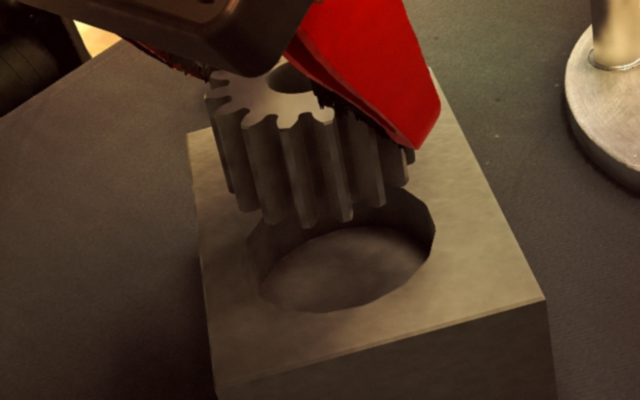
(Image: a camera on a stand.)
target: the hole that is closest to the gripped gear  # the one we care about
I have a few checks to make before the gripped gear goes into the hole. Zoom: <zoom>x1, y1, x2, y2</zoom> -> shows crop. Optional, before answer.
<zoom>150, 30, 520, 400</zoom>
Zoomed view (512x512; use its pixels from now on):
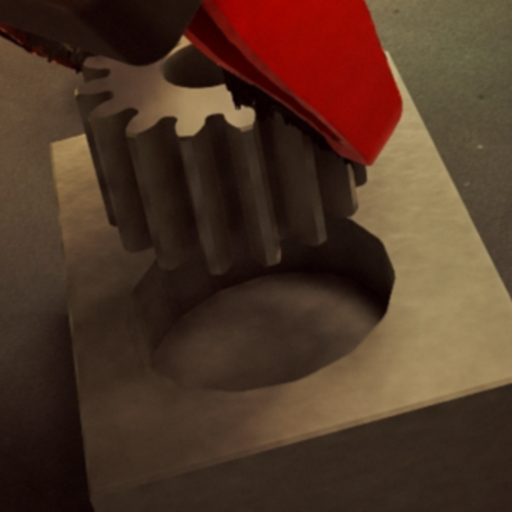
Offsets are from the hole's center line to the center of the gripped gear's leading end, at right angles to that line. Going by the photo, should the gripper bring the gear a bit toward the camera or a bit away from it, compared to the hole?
A bit toward the camera, 2.9 mm.
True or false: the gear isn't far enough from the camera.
False
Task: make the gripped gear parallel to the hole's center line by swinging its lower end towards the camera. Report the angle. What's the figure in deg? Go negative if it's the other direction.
-1.0
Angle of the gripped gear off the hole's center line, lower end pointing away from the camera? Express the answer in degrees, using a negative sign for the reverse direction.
-1.0
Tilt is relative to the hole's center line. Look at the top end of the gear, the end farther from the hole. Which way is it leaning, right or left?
Right
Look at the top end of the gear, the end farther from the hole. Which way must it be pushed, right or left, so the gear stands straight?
Left
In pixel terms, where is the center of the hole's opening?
[258, 293]
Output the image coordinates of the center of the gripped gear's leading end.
[237, 193]
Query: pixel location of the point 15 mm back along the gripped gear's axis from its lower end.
[221, 116]
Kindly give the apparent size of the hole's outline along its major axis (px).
274
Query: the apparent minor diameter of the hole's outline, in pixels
174
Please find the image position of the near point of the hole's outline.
[282, 384]
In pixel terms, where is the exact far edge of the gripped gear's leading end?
[218, 127]
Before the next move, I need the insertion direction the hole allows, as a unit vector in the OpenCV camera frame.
[0.21, 0.77, 0.60]
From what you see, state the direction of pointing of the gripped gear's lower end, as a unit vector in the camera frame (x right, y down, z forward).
[0.16, 0.79, 0.59]
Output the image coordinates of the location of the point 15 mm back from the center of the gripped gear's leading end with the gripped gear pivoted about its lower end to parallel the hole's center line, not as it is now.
[216, 118]
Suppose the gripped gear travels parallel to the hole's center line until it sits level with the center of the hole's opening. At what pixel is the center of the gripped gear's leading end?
[260, 282]
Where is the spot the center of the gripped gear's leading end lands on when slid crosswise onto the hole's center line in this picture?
[234, 205]
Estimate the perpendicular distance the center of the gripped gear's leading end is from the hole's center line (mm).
3.0
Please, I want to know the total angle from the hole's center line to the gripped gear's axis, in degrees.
3.1
